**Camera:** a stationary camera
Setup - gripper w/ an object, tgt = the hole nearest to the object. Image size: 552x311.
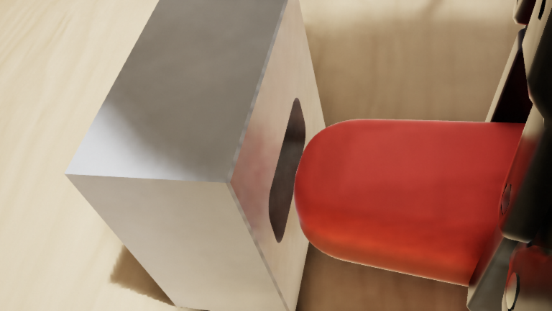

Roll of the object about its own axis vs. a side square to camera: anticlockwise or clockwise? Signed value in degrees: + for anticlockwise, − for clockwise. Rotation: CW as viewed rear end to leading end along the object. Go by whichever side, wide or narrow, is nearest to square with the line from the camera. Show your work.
Across its leading end, its midline runs from [291, 213] to [310, 149]
Square to the camera, that would run from [297, 219] to [305, 140]
So it's rolled about 34° clockwise
So: -34

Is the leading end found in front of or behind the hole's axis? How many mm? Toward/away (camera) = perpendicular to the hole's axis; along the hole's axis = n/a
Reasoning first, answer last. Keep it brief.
Leading end at [301, 180], hole at [288, 167]
Gap along the axis ≈ 3.5 mm
Pushed straight in, it lands at [288, 179]
Its miss has a component of 0.5 px away from the viewer
Scale that way ≈ 1.01 px/mm
Offset = 0.5 / 1.01 = 0.5 mm
So: 0.5 mm behind

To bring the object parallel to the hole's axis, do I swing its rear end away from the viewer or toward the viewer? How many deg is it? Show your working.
If it were straight, the object would be seen about 76° from end-on
It's seen about 73° from end-on
Its rear end leans 76 - 73 = 3° toward the viewer, so its leading end points away from the viewer
So: 3° away
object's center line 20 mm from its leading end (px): [376, 188]
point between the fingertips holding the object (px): [518, 223]
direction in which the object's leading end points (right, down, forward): [-0.94, -0.09, 0.34]
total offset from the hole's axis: 3.3 mm
